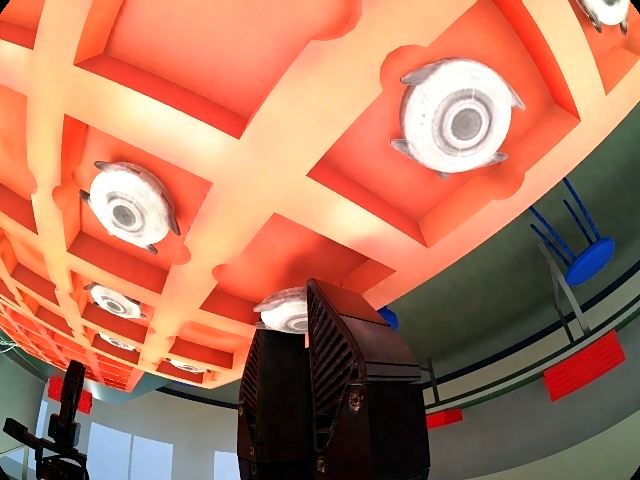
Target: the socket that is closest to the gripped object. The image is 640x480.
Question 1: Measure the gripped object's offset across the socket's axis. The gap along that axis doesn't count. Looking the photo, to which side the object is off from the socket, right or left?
Right

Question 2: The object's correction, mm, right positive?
-10 mm

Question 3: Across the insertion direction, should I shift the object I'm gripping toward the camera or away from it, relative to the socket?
I should shift it toward the camera.

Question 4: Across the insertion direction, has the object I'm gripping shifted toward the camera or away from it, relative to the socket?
It has shifted away from the camera.

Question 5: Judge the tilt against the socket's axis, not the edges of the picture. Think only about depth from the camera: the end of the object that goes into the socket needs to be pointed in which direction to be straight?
Away from the camera

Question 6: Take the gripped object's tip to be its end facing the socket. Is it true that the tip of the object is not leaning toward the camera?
No

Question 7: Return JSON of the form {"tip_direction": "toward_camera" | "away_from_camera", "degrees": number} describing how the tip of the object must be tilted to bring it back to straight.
{"tip_direction": "away_from_camera", "degrees": 6}

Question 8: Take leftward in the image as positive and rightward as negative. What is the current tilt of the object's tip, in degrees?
2°
